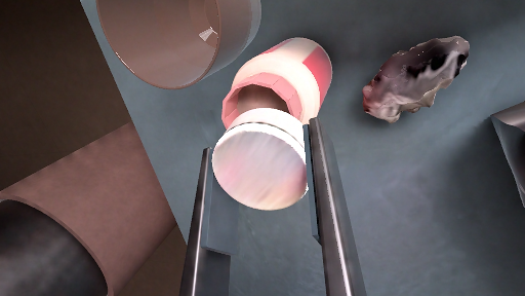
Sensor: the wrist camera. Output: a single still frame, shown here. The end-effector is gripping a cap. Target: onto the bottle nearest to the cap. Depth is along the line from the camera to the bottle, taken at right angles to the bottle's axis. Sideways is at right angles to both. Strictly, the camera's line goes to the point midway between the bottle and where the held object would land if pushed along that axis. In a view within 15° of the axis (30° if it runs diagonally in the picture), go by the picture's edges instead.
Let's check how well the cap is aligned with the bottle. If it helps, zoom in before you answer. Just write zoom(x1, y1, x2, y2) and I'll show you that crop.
zoom(190, 30, 390, 230)
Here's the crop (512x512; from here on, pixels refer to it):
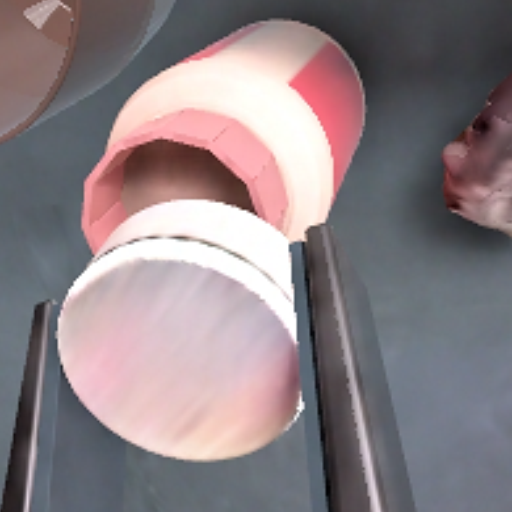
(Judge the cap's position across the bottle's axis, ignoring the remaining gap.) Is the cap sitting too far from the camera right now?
Yes
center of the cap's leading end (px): [203, 303]
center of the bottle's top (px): [172, 229]
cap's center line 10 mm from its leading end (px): [191, 335]
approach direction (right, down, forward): [0.32, -0.46, 0.83]
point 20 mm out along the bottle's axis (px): [128, 277]
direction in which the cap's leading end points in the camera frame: [0.23, -0.52, 0.82]
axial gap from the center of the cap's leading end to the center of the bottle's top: 3 mm
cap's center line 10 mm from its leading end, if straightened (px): [185, 331]
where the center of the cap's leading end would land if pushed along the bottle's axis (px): [208, 296]
